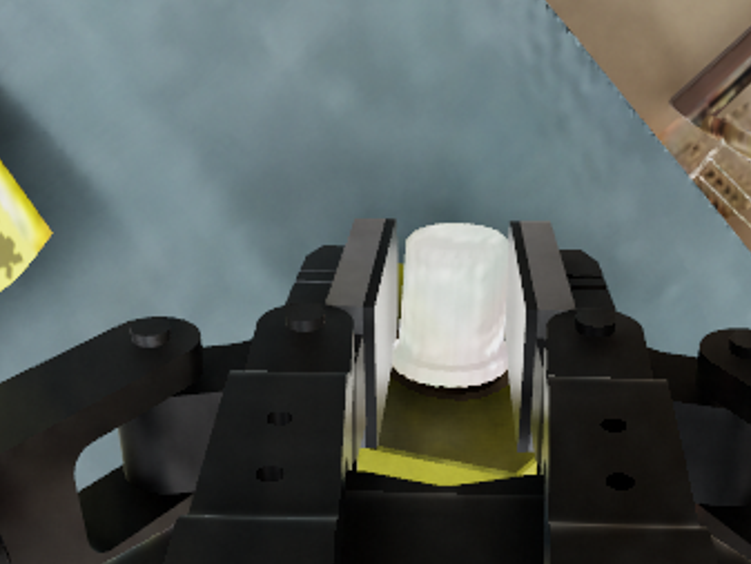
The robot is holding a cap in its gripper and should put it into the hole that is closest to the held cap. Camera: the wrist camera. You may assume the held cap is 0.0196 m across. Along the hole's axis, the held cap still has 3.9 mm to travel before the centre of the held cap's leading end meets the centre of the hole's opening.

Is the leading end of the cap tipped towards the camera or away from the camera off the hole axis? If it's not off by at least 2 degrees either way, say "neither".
towards
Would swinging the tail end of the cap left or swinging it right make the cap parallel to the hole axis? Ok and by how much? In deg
6 degrees right
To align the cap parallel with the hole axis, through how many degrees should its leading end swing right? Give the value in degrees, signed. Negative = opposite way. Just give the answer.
-6
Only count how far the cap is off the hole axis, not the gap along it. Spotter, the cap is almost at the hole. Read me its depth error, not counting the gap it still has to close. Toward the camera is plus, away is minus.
+8 mm
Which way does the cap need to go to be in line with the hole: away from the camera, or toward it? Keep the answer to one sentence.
It needs to go away from the camera.
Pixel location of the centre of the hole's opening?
(447, 354)
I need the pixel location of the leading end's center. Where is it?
(450, 364)
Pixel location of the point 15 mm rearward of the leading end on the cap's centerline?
(452, 279)
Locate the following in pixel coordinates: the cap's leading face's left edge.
(390, 361)
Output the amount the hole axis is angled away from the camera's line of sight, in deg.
52
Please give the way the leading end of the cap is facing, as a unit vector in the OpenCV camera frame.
[-0.02, 0.98, 0.19]
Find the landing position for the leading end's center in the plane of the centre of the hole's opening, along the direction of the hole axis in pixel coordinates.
(447, 382)
